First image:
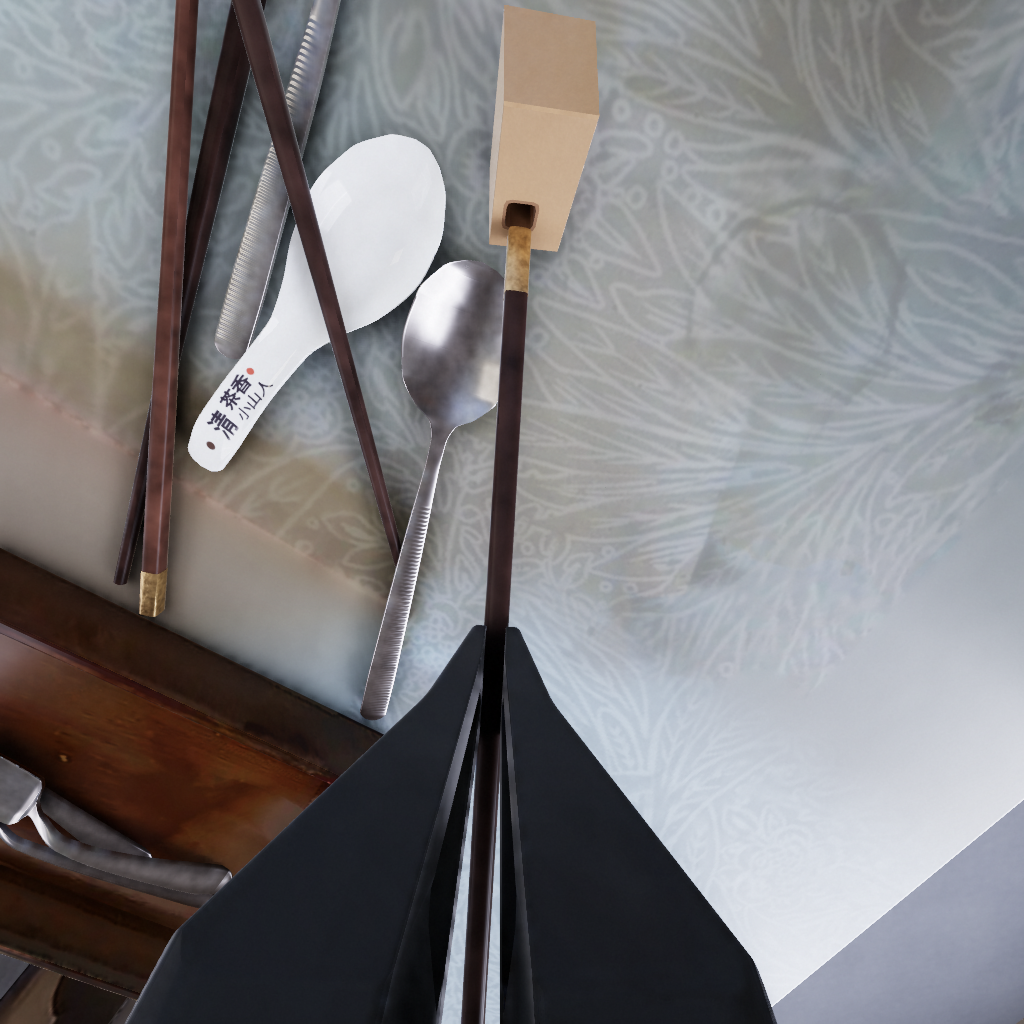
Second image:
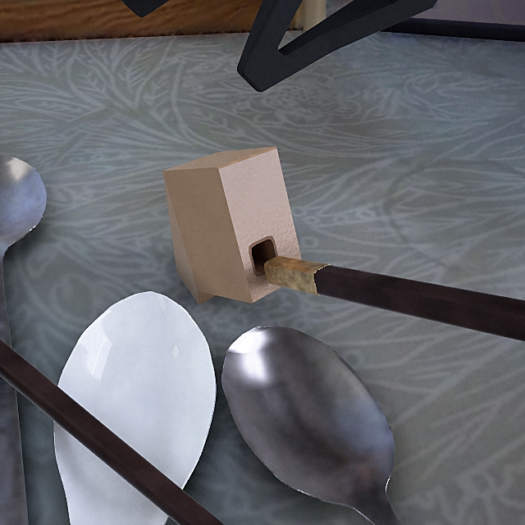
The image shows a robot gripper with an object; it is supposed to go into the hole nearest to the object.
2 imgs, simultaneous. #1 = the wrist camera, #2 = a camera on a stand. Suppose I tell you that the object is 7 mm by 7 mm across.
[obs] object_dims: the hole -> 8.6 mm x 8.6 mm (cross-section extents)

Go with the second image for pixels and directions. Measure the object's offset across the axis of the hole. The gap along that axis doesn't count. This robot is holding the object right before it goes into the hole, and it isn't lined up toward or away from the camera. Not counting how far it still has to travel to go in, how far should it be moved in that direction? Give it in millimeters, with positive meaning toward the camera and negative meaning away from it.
+2 mm

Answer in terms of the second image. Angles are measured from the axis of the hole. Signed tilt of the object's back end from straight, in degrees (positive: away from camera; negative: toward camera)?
-2°

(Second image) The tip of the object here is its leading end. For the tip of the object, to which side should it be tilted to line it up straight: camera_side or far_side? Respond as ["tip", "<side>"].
["tip", "camera_side"]

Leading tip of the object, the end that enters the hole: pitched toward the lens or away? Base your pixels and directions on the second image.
Away

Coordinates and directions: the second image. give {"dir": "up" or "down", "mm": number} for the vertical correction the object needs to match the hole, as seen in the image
{"dir": "up", "mm": 4}

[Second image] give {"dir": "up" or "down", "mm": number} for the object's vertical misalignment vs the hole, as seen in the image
{"dir": "down", "mm": 4}

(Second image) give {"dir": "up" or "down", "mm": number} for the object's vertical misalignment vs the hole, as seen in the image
{"dir": "down", "mm": 4}

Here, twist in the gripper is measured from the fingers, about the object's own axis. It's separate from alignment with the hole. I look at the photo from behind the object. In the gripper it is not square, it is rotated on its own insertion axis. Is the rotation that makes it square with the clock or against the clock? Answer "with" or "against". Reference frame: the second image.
against

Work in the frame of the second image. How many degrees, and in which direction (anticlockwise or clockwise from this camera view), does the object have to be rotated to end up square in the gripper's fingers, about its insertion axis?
6°, anticlockwise

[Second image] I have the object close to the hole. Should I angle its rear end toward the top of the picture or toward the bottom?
Top

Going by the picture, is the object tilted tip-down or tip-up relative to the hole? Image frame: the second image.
tip-up

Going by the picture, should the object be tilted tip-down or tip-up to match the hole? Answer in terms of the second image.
tip-down
